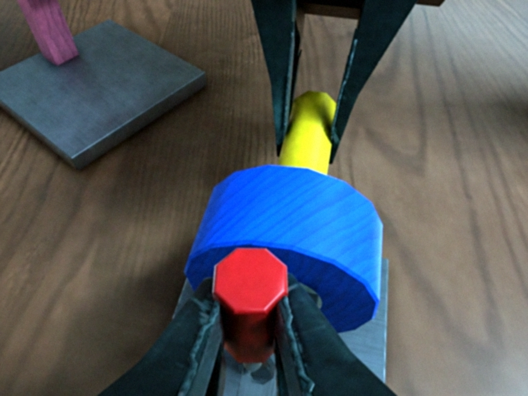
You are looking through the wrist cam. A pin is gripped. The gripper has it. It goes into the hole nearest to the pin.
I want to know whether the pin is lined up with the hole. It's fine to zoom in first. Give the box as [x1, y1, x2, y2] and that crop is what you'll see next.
[200, 296, 300, 396]
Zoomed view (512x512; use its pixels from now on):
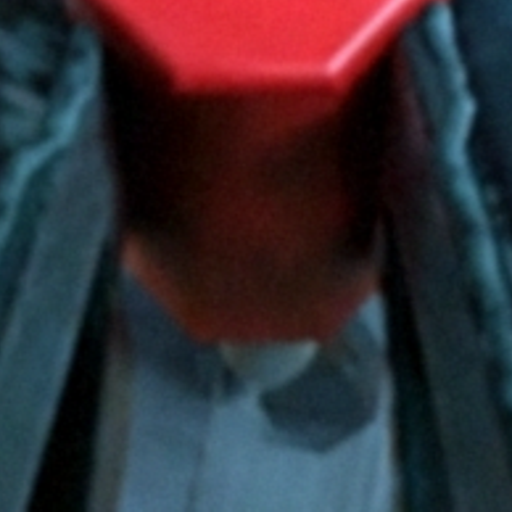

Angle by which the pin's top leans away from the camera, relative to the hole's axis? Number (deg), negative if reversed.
1.9

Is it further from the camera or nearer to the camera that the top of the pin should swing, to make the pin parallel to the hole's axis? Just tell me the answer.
nearer

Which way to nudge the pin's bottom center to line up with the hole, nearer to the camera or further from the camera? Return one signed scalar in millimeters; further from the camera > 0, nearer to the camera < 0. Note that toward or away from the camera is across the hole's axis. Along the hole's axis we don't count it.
0

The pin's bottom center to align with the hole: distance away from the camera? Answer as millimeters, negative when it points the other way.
0

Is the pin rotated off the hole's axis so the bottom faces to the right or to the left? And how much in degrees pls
0.5° left
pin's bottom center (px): (268, 368)
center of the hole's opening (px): (309, 371)
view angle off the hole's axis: 15.2°
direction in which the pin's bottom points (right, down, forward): [-0.01, 0.64, 0.77]
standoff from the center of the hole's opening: 2 mm
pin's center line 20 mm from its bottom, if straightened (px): (262, 259)
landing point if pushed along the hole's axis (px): (269, 378)
